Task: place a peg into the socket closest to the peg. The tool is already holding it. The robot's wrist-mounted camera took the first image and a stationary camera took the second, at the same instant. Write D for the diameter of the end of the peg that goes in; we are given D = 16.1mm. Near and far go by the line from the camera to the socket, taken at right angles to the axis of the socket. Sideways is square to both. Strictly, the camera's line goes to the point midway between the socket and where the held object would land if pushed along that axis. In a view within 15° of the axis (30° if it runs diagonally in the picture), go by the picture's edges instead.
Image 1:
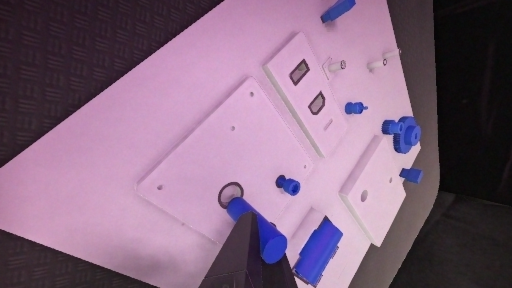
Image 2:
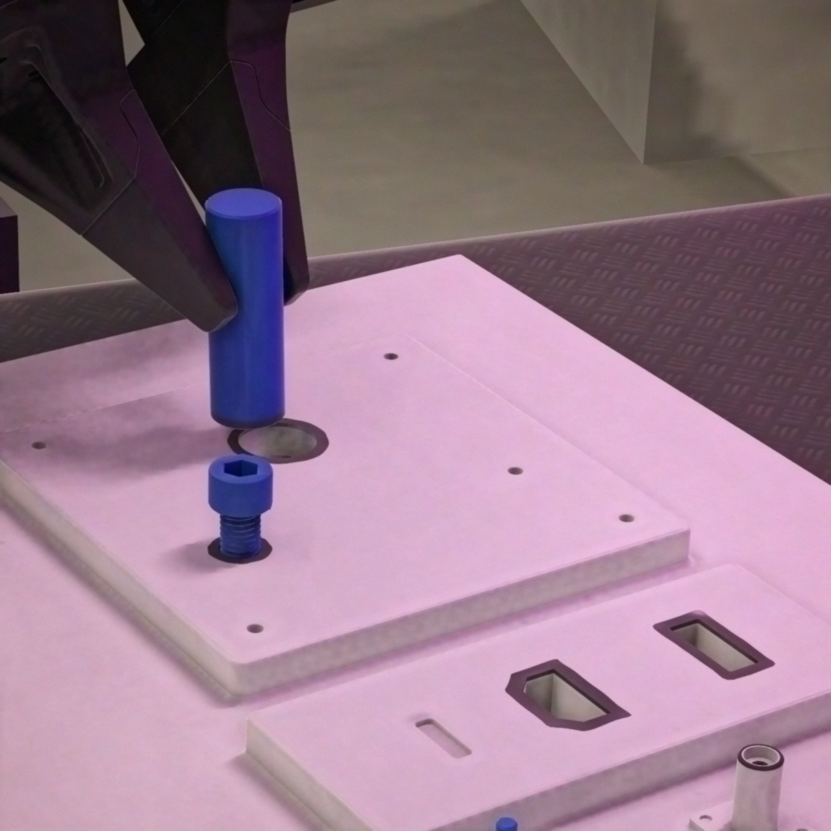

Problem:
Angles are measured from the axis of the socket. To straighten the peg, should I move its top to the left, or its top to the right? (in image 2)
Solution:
Top to the right
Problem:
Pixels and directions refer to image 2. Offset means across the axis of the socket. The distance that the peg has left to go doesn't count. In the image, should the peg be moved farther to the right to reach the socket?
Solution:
Yes
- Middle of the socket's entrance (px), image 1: (231, 195)
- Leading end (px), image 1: (236, 206)
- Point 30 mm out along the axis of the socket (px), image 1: (249, 213)
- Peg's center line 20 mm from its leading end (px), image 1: (248, 220)
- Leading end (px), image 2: (247, 414)
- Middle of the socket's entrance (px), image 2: (277, 440)
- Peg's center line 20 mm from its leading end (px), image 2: (246, 330)
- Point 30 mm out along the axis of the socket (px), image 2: (279, 314)
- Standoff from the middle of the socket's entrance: 6.2 mm
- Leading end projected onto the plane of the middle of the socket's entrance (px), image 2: (247, 439)
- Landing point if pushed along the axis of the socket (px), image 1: (232, 203)
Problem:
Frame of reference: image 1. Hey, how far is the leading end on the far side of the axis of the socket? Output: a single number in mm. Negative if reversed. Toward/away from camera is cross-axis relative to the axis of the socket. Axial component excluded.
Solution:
5.7
